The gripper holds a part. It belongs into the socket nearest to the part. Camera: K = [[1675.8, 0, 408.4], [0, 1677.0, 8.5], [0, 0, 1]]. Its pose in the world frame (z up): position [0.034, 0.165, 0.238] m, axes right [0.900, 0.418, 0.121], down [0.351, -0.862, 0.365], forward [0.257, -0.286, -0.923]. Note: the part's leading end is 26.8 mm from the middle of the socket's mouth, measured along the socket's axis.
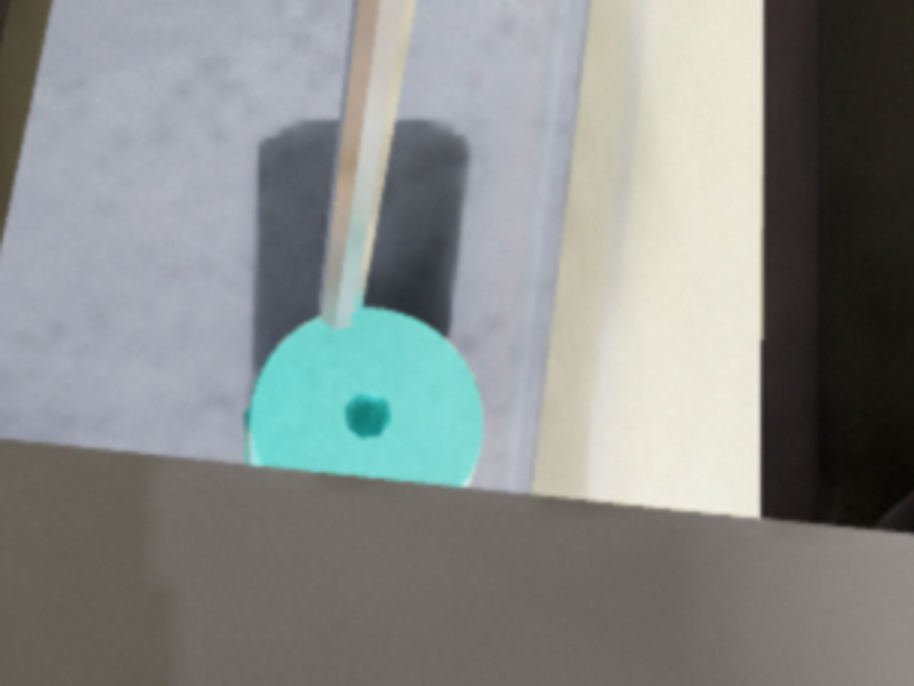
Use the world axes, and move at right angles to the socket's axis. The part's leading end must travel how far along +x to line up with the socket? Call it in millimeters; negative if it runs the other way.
5
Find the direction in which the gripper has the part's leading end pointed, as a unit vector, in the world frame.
[0.32, -0.73, -0.61]
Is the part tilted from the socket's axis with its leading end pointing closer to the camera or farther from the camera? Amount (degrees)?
3.8° farther
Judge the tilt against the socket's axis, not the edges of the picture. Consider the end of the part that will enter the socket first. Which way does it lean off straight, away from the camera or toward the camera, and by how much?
Away from the camera, 3.8°
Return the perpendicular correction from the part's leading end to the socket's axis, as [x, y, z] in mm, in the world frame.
[5.2, 0.6, 2.2]
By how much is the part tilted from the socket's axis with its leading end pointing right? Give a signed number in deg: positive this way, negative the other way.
-0.7
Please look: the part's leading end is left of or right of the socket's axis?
Left
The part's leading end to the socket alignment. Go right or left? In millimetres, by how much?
5 mm right
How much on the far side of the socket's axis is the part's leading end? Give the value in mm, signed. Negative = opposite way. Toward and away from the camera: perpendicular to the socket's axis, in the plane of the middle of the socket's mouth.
2
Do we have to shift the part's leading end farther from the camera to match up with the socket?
No
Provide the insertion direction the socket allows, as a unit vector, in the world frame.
[0.33, -0.76, -0.55]
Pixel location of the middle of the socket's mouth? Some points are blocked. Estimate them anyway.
[367, 414]
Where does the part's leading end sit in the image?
[339, 312]
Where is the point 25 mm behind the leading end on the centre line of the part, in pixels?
[351, 229]
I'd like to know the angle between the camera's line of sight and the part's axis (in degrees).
21.0
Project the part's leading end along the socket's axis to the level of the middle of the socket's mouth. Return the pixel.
[328, 397]
